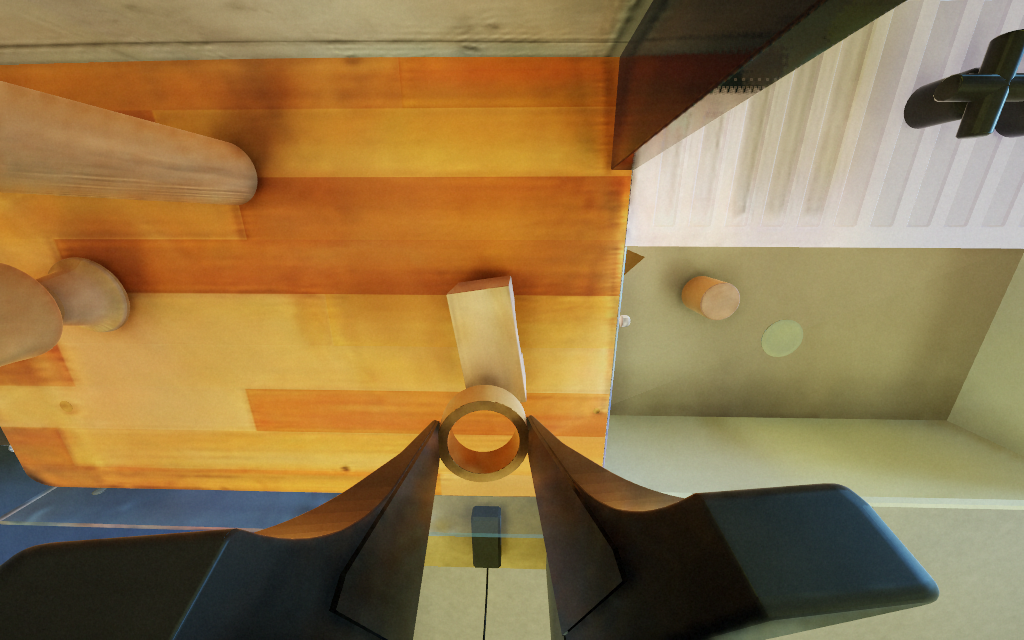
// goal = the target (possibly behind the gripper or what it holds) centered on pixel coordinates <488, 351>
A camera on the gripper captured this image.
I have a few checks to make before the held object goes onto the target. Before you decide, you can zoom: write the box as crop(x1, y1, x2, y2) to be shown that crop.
crop(250, 200, 580, 530)
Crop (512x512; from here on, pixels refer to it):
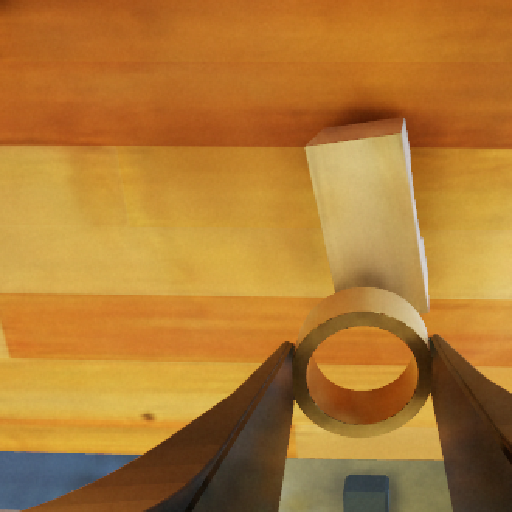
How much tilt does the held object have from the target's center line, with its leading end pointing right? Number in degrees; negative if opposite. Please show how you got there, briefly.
Leading end at (363, 346)
10 mm back along its center line: (362, 366)
If it were straight, that would be at (359, 367)
The difference has a component of 2.9 px right
At about 3.51 px/mm, that's 2.9 / 3.51 = 0.8 mm
Its tail end leans asin(0.8 / 10) = 5° that way, so its leading end points left
Answer: -5
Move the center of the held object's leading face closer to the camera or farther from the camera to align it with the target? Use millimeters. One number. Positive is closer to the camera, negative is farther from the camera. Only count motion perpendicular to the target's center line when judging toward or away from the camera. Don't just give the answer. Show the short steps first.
Leading end at (363, 346), target at (369, 234)
Gap along the axis ≈ 11.7 mm
Pushed straight on, it lands at (367, 325)
Its miss has a component of 89.4 px farther from the camera
Scale that way ≈ 2.83 px/mm
Offset = 89.4 / 2.83 = 31.6 mm
Answer: 31.6
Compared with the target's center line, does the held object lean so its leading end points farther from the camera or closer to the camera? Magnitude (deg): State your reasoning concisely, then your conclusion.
Leading end at (363, 346)
10 mm back along its center line: (362, 366)
If it were straight, that would be at (359, 367)
The difference has a component of 2.2 px closer to the camera
At about 2.97 px/mm, that's 2.2 / 2.97 = 0.7 mm
Its tail end leans asin(0.7 / 10) = 4° that way, so its leading end points farther from the camera
Answer: farther, 4°
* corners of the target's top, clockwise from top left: (303, 145), (402, 132), (429, 314), (340, 324)
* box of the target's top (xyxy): [303, 132, 429, 324]
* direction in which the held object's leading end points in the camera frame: [-0.07, -0.24, 0.97]
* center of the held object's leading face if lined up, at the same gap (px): (365, 250)
